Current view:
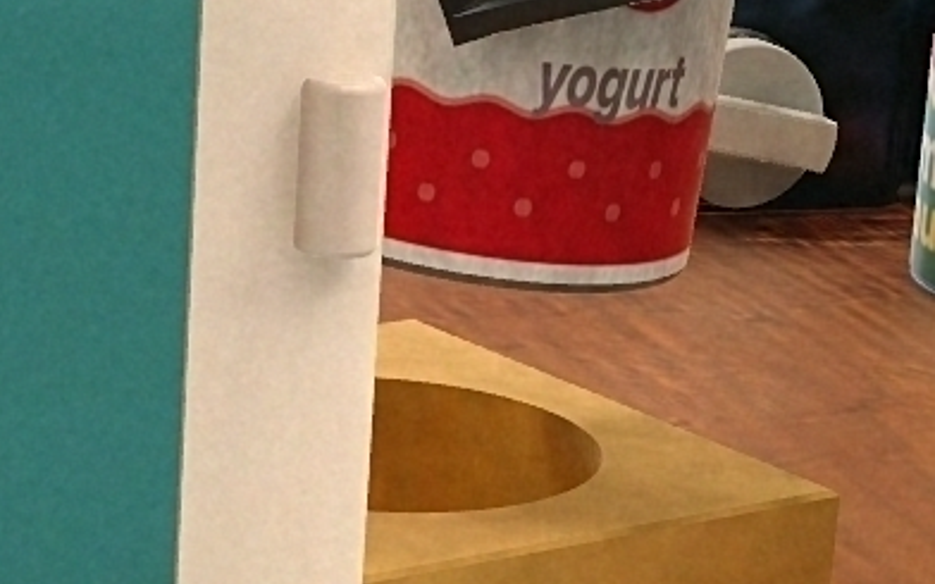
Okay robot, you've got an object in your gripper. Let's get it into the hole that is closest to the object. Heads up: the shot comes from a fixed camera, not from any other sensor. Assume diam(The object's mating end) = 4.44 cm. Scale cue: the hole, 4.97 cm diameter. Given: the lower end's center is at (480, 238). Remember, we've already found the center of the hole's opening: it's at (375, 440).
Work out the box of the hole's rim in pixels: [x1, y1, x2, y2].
[149, 376, 602, 512]

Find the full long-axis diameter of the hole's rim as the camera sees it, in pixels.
454 px

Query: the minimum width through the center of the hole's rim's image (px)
133 px

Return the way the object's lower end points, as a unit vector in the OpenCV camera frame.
[-0.13, 0.95, 0.29]

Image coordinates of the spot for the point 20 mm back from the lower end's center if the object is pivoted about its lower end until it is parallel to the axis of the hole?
(493, 54)

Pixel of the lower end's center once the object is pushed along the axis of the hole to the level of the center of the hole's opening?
(465, 452)

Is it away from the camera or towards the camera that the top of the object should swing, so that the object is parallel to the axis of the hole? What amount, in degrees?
Towards, 1°

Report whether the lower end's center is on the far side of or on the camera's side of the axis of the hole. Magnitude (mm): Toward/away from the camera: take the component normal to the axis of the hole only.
Camera's side, 2.2 mm

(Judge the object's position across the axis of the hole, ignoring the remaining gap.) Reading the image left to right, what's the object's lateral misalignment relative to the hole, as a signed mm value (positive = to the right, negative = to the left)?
+9.9 mm

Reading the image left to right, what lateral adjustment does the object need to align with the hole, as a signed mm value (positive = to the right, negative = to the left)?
-9.9 mm
